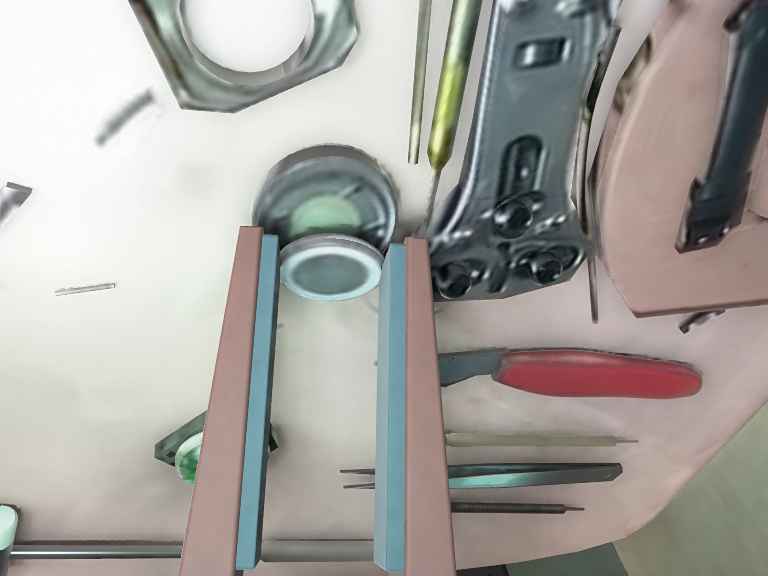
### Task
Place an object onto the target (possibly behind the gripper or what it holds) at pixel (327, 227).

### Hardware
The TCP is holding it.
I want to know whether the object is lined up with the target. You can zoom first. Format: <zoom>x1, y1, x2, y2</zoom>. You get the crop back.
<zoom>190, 60, 470, 340</zoom>
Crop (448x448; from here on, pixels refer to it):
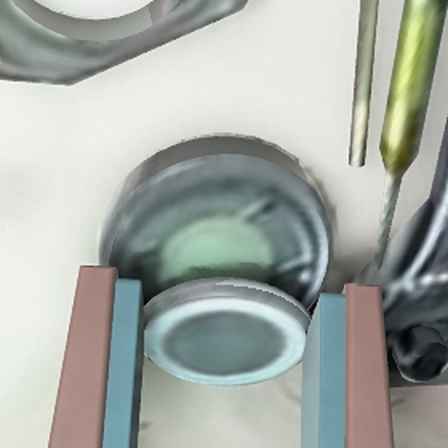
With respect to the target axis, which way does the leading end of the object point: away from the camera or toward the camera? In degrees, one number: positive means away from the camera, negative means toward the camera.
-14
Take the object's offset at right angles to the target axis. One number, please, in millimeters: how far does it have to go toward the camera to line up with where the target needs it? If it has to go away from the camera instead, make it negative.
+6 mm
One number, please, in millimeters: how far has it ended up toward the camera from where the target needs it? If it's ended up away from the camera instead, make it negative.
-6 mm
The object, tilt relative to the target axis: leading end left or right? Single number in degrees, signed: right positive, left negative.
13
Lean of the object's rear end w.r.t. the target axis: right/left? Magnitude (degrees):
Left, 13 deg
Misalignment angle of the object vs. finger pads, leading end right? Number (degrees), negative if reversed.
0
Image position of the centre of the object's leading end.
(225, 325)
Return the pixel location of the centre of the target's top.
(219, 267)
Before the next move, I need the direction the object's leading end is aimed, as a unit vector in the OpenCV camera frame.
[-0.02, -0.84, 0.54]
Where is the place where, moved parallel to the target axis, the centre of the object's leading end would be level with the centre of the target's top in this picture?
(220, 305)
